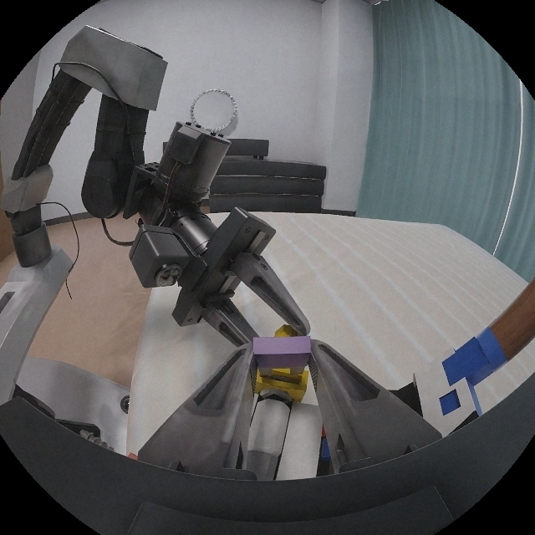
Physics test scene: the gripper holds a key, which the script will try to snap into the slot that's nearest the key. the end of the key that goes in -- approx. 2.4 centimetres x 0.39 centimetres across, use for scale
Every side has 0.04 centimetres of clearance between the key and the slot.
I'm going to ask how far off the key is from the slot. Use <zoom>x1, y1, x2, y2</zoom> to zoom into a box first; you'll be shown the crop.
<zoom>220, 290, 340, 410</zoom>
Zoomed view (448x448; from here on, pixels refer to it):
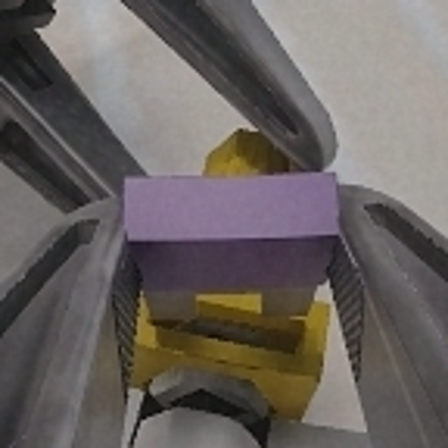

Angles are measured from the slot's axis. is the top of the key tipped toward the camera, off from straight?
yes

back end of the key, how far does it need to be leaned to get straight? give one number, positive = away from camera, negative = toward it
+16°

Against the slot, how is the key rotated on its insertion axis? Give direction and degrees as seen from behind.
Anticlockwise 12°

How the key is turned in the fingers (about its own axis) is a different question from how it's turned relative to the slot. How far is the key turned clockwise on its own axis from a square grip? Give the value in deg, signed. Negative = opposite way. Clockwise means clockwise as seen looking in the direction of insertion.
2

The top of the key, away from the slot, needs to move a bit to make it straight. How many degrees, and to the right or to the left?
3° to the right

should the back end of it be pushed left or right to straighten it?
right
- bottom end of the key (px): (229, 313)
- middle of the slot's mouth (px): (227, 323)
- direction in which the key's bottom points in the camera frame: [0.05, 0.69, 0.72]
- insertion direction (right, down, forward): [-0.07, 0.86, 0.51]
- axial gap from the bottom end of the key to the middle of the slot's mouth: 3.1 mm
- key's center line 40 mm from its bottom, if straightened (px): (267, 140)
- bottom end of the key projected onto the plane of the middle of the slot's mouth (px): (226, 323)
